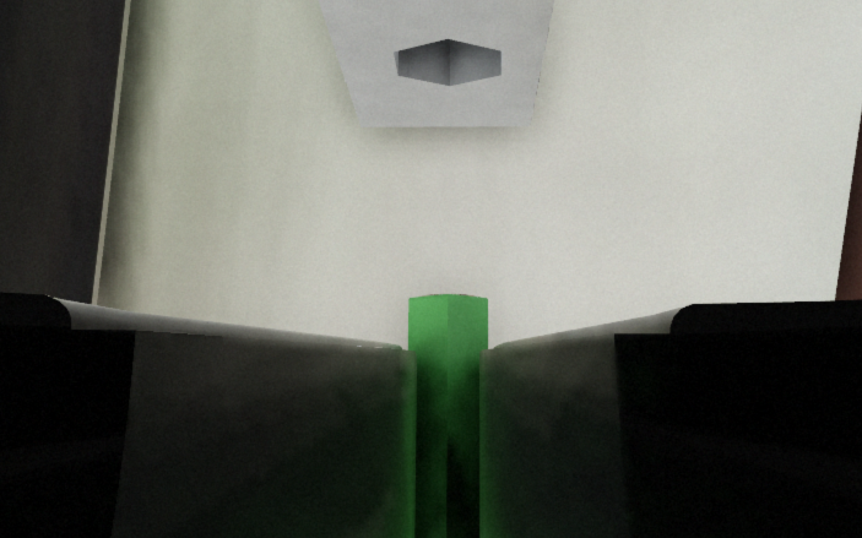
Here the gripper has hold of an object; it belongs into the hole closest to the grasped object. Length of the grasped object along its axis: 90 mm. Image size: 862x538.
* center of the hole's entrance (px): (448, 63)
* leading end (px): (448, 299)
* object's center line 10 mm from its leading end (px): (448, 416)
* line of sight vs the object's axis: 80.3°
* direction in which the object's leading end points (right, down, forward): [0.01, -0.97, 0.22]
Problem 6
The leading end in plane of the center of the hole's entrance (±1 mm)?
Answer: no
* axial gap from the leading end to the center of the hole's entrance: 23 mm
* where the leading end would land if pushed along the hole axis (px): (450, 56)
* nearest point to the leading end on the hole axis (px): (447, 302)
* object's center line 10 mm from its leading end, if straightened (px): (448, 416)
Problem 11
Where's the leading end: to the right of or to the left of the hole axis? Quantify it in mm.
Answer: 0 mm
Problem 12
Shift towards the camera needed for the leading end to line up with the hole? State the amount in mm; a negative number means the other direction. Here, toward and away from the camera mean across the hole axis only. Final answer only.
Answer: -2
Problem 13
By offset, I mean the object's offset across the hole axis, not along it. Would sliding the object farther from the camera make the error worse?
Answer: No
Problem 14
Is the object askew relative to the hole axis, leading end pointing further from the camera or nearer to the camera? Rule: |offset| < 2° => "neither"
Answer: neither
